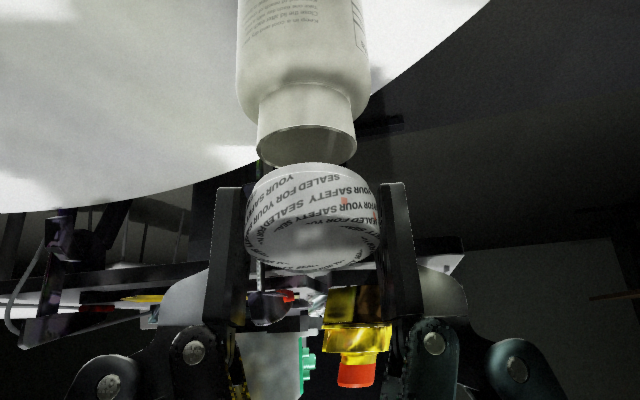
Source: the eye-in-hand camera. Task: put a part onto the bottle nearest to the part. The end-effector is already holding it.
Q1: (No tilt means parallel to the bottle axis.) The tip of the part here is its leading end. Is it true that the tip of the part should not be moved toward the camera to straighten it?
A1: No

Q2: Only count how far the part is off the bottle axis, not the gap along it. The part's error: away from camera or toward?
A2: Away from the camera.

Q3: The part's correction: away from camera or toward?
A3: Toward the camera.

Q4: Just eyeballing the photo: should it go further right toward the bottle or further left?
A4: It should go further left.

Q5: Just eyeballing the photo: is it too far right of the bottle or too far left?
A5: It's too far right.
